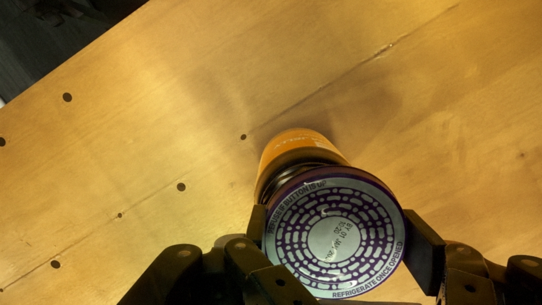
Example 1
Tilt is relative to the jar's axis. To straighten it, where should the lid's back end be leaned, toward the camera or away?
It should be leaned toward the camera.
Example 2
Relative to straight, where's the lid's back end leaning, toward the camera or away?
It's leaning away from the camera.
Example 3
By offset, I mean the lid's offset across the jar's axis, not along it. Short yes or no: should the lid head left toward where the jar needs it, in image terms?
Yes
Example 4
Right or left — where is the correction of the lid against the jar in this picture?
Left
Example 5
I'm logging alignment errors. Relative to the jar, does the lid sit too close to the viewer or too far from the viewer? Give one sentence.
It sits too close to the viewer.
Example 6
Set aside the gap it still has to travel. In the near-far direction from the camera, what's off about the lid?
It's too near the camera.
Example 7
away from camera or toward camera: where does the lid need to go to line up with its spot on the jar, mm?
away from camera, 3.4 mm
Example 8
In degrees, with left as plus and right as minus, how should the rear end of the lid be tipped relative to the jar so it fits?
-2.8°
